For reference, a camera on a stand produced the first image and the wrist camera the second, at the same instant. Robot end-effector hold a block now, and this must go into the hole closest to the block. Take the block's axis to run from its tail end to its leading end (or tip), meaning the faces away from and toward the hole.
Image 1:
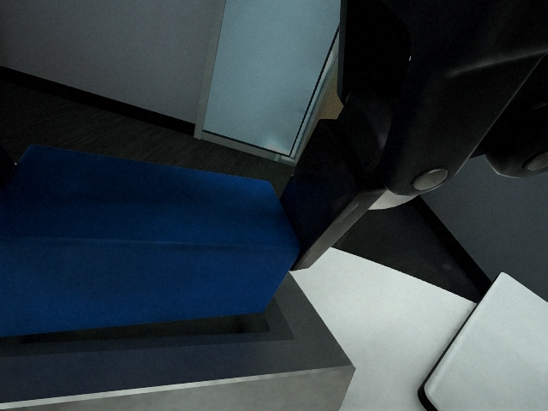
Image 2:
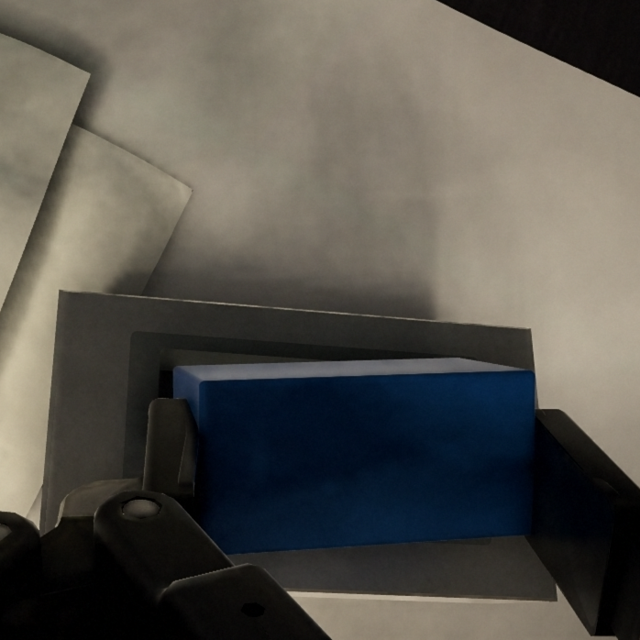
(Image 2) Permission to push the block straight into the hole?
Not yet. Tilt the block's tail end 21° toward the top of the picture, pivoting on its leading end. Roll it 6° clockwise, as seen from its tail end. Then slide it straight in.
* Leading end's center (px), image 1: [157, 276]
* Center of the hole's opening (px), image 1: [154, 294]
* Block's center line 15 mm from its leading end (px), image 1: [165, 239]
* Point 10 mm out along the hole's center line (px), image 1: [158, 264]
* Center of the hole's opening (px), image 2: [310, 437]
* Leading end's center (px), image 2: [320, 433]
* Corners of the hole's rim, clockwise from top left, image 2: [160, 348], [451, 369], [462, 527], [152, 512]
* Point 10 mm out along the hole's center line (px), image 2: [324, 427]
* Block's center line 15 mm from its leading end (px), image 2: [346, 447]
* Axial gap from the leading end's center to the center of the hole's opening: 7 mm
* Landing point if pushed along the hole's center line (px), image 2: [310, 439]
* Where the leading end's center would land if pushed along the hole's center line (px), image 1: [154, 296]
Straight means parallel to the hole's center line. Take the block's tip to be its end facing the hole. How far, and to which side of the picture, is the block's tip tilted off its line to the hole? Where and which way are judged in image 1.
2° to the left
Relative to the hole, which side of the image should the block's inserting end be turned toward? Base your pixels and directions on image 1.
Right
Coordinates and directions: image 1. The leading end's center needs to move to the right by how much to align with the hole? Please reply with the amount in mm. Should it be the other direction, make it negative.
0
